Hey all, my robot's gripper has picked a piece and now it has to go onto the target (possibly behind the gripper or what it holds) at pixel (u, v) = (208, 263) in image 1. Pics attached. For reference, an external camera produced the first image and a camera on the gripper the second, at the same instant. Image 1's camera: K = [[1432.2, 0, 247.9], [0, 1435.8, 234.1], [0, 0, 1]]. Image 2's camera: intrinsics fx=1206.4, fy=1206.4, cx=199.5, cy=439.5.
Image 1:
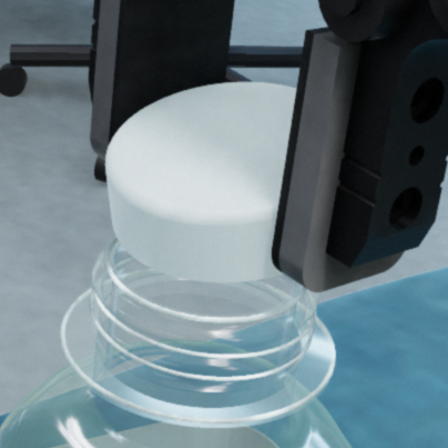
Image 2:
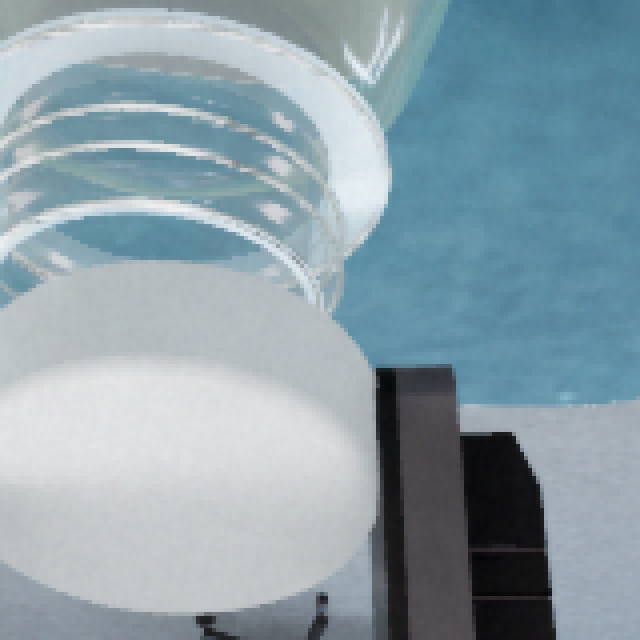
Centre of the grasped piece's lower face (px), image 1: (236, 206)
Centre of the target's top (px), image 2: (151, 306)
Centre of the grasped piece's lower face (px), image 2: (171, 409)
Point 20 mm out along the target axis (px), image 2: (135, 504)
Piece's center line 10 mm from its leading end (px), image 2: (164, 495)
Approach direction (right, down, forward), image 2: [0.06, -0.91, 0.42]
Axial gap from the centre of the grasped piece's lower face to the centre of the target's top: 0.8 cm
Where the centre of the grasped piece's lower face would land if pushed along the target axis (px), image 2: (176, 338)
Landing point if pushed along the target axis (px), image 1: (230, 249)
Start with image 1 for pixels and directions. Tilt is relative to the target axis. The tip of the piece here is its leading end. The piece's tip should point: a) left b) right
a
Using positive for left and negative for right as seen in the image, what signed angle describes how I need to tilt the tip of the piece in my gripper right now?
10.5°
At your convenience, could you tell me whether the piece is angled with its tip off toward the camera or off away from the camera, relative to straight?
Away
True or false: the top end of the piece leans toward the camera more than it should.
True
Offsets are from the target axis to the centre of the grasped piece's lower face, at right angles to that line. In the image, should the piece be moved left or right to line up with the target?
Left
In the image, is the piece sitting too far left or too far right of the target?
Right
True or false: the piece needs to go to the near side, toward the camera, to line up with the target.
True
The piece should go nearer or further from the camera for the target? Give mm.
Nearer, 5 mm.
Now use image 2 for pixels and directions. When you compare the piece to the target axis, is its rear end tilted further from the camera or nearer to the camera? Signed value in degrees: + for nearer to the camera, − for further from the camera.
13.2
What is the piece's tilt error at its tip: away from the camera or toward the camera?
The tip is off by 13.2° away from the camera.
